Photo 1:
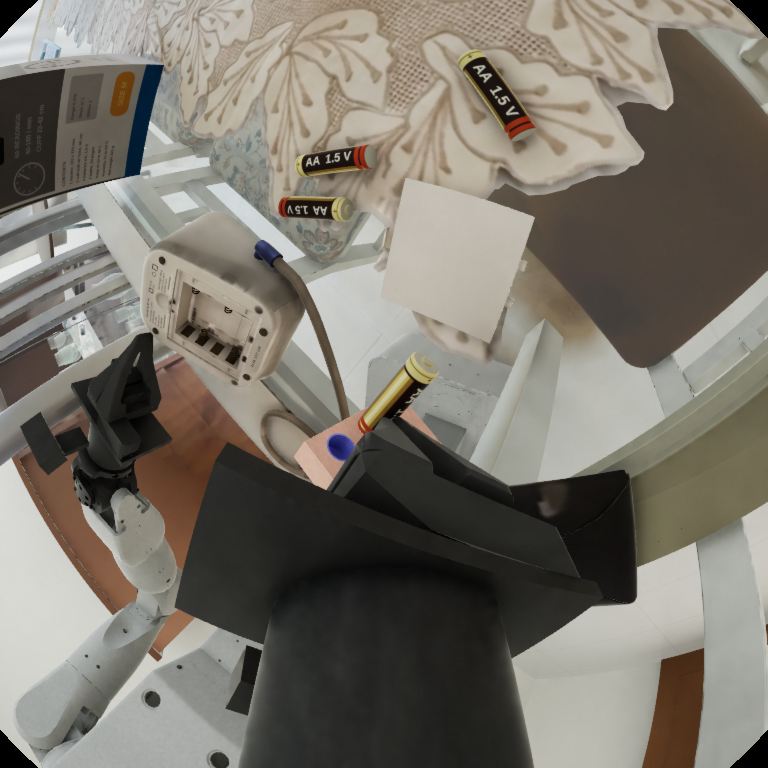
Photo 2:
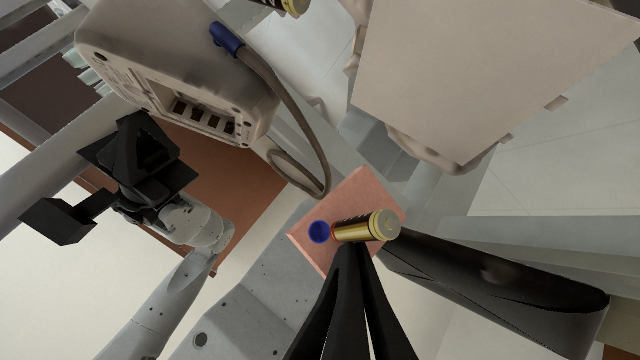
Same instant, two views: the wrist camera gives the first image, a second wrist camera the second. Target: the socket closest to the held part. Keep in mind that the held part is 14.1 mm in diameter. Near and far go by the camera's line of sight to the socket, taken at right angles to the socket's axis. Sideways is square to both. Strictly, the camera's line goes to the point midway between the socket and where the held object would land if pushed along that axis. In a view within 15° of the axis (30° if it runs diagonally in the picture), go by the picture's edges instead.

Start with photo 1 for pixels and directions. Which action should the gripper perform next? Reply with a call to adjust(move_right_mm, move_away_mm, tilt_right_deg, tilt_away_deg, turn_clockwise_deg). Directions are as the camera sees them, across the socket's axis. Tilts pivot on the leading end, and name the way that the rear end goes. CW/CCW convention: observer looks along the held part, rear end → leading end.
adjust(-4.1, -3.9, 1, -7, 0)
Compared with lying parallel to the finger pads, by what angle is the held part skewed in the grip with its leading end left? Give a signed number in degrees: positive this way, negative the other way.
3
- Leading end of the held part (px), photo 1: (369, 428)
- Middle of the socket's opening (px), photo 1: (341, 447)
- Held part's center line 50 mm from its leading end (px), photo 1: (428, 360)
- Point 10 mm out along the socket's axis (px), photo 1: (349, 438)
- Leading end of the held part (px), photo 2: (339, 231)
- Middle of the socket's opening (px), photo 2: (319, 231)
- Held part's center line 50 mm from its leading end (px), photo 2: (391, 223)
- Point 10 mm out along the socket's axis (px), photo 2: (324, 232)
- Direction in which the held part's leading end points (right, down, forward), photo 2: [-0.39, 0.28, 0.88]
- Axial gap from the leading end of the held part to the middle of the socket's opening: 22 mm
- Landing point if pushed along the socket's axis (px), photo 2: (326, 230)
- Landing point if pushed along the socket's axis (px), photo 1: (350, 448)
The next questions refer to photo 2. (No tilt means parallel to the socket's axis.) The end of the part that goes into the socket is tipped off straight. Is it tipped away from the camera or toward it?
toward
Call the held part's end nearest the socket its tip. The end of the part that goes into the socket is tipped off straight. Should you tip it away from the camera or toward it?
away
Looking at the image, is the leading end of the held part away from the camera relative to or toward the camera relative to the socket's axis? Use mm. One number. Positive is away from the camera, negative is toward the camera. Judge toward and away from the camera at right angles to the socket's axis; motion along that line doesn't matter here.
6
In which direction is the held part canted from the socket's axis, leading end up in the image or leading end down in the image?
Down
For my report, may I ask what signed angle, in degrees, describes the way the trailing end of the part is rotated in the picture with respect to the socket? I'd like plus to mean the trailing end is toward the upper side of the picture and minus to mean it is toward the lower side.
+7°
